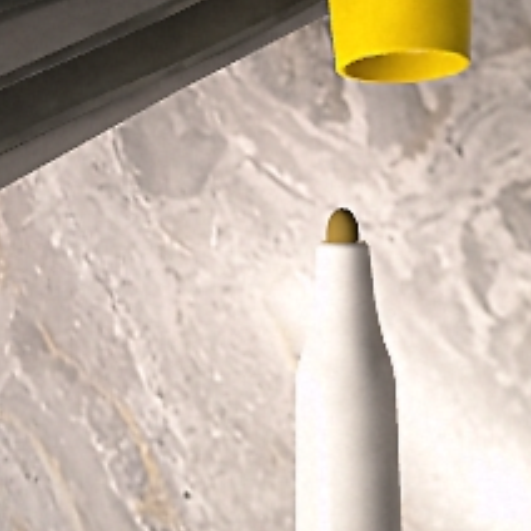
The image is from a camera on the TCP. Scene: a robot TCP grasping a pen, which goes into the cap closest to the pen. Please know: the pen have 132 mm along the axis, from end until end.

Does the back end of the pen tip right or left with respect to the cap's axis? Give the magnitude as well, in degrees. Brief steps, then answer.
Leading end at (342, 207)
20 mm back along its center line: (347, 459)
If it were straight, that would be at (352, 470)
The difference has a component of 6.3 px left
At about 12.94 px/mm, that's 6.3 / 12.94 = 0.5 mm
Its back end leans asin(0.5 / 20) = 1° that way, so its leading end points right
So: left, 1 degree
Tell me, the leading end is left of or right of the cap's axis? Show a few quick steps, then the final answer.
Leading end at (342, 207), cap at (403, 67)
Gap along the axis ≈ 11.6 mm
Pushed straight in, it lands at (336, 61)
Its miss has a component of 66.6 px left
Scale that way ≈ 12.57 px/mm
Offset = 66.6 / 12.57 = 5.3 mm
So: left
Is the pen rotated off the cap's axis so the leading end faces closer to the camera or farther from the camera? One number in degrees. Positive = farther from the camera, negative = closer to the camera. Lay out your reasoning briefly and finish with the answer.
If it were straight, the pen would be seen about 83° from end-on
It's seen about 94° from end-on
Its back end leans 94 - 83 = 11° farther from the camera, so its leading end points closer to the camera
So: -11
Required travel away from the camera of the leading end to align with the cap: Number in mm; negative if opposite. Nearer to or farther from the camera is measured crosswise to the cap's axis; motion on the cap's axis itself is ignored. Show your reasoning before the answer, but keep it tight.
Leading end at (342, 207), cap at (403, 67)
Gap along the axis ≈ 11.6 mm
Pushed straight in, it lands at (336, 61)
Its miss has a component of 9.8 px closer to the camera
Scale that way ≈ 3.16 px/mm
Offset = 9.8 / 3.16 = 3.1 mm
So: 3.1
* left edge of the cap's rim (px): (344, 70)
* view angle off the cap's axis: 76 degrees
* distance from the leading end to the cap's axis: 6.1 mm
